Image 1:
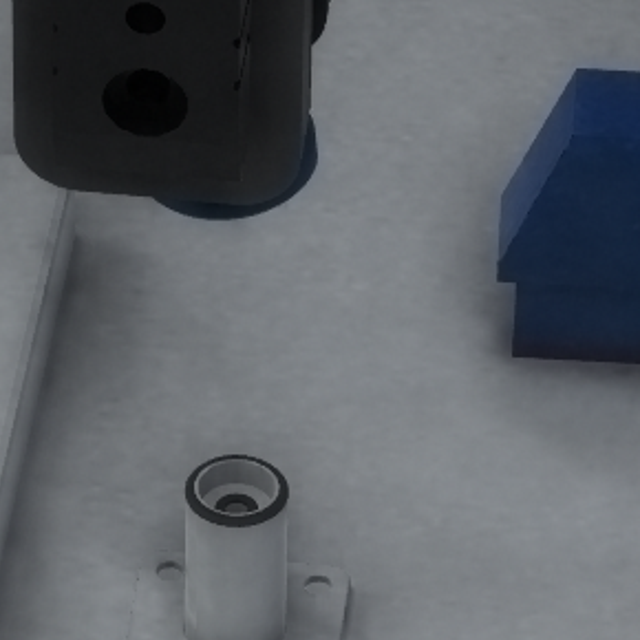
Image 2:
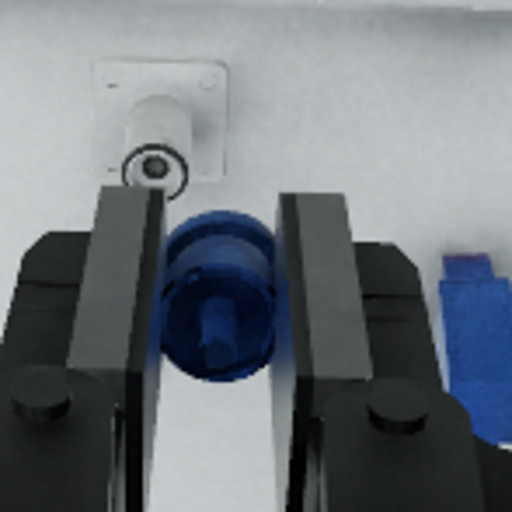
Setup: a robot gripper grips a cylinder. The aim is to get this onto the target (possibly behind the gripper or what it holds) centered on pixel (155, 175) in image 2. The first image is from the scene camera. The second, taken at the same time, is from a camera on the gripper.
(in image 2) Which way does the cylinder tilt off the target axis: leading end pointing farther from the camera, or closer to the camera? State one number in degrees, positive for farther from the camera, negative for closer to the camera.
7.7
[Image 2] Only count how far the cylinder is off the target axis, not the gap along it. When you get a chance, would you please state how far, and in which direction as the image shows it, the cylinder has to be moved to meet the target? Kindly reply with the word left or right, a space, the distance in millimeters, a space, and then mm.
left 8 mm
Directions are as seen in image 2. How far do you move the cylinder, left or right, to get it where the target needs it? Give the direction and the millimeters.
8 mm left
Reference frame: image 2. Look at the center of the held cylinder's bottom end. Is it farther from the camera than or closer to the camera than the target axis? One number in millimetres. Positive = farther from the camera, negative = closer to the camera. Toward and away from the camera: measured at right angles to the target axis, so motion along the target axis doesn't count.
-2
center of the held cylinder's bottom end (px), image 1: (228, 167)
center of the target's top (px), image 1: (236, 486)
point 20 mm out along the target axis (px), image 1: (241, 294)
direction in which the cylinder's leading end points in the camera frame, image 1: [0.12, 0.77, 0.62]
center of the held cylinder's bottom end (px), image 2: (220, 268)
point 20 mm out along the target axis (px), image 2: (147, 255)
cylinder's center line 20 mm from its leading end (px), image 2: (219, 345)
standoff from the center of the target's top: 26 mm
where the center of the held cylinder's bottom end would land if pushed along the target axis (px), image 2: (222, 162)
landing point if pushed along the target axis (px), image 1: (222, 417)
